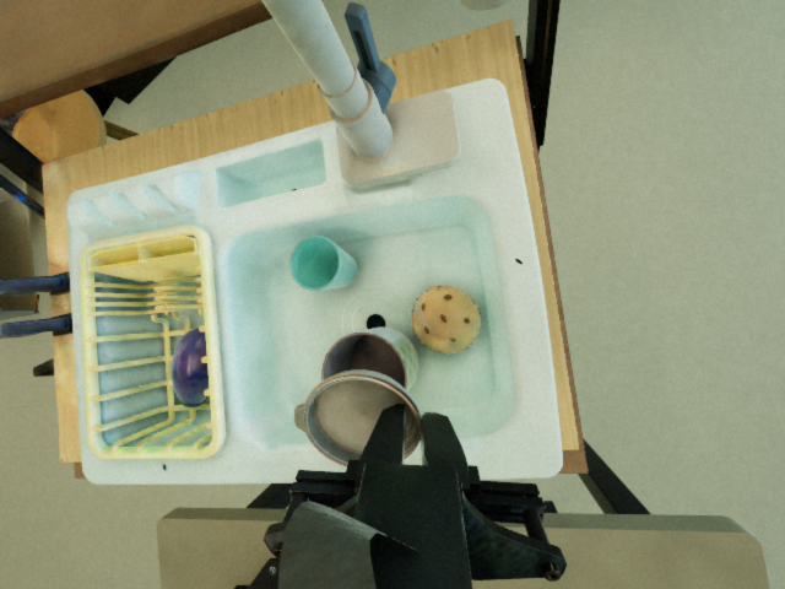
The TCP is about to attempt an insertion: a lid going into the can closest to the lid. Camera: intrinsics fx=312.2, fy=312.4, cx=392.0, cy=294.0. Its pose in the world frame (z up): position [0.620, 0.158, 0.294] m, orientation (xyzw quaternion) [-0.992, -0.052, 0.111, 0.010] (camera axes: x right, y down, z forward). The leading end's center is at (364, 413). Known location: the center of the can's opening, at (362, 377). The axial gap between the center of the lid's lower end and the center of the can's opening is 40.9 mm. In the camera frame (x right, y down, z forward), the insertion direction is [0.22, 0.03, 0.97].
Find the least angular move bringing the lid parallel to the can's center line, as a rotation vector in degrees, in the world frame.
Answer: [-22, -10, 0]
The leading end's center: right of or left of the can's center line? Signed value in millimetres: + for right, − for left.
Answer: 14.2
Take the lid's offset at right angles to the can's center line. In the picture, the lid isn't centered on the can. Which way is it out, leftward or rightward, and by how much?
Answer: Rightward, 14.2 mm
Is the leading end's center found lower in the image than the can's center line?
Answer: Yes
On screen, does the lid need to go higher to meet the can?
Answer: Yes
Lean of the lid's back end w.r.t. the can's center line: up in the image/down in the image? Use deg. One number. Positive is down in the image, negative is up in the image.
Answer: 23
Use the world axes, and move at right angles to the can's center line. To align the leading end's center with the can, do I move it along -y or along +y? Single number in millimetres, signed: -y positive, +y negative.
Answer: -8.6
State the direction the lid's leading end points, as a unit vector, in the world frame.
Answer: [-0.16, 0.37, -0.92]
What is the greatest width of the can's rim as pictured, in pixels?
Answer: 87
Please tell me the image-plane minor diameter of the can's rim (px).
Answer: 80
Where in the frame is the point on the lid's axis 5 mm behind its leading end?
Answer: (362, 419)
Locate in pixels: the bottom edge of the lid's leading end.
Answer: (367, 452)
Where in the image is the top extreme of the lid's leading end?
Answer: (360, 369)
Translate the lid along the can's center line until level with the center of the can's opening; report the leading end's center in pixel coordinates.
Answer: (382, 393)
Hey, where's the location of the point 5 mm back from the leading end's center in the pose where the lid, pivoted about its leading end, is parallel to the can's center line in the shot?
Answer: (361, 416)
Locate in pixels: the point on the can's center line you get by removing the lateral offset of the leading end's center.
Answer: (340, 393)
